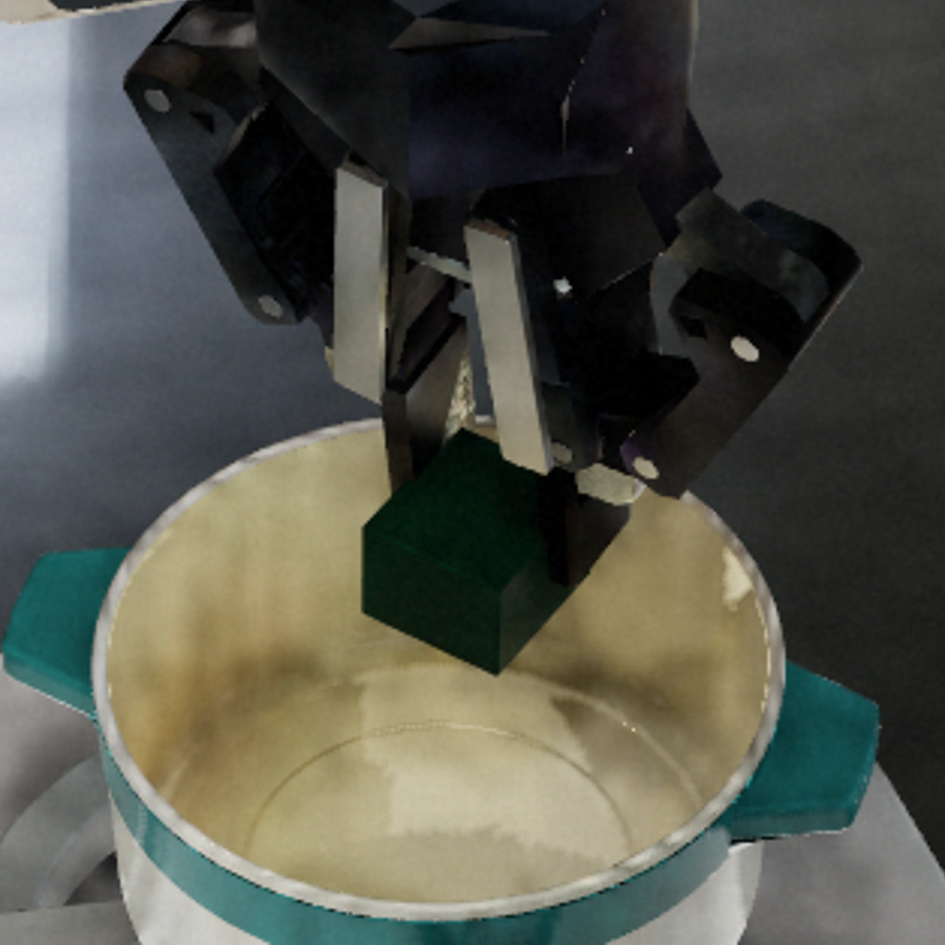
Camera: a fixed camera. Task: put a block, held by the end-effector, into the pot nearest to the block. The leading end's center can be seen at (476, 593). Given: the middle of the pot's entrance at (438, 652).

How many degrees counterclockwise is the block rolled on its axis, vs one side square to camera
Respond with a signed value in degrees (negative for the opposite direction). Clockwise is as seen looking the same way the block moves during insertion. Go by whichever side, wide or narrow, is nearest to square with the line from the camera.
-32
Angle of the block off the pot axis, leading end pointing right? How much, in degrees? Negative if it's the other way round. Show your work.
Leading end at (476, 593)
20 mm back along its center line: (478, 515)
If it were straight, that would be at (476, 515)
The difference has a component of 1.8 px right
At about 5.55 px/mm, that's 1.8 / 5.55 = 0.3 mm
Its rear end leans asin(0.3 / 20) = 1° that way, so its leading end points left
Answer: -1
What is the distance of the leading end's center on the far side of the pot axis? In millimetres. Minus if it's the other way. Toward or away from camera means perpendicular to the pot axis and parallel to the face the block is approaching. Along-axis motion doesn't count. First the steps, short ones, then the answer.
Leading end at (476, 593), pot at (438, 652)
Gap along the axis ≈ 2.4 mm
Pushed straight in, it lands at (476, 602)
Its miss has a component of 49.3 px to the far side
Scale that way ≈ 3.94 px/mm
Offset = 49.3 / 3.94 = 12.5 mm
Answer: 12.5
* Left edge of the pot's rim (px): (104, 653)
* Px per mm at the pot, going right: 5.5
